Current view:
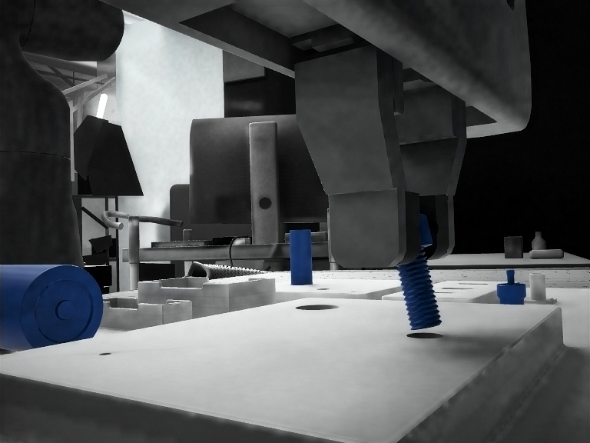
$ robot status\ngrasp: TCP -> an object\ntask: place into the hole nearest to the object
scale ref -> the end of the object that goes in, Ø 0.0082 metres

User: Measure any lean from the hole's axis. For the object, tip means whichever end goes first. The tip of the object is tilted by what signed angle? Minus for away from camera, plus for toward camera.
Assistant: +4°
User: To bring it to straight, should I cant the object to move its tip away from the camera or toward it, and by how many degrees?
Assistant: Tip away from the camera, 4°
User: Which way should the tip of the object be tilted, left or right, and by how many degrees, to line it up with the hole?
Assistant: Left, 11 degrees
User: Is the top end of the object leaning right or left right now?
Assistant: Left
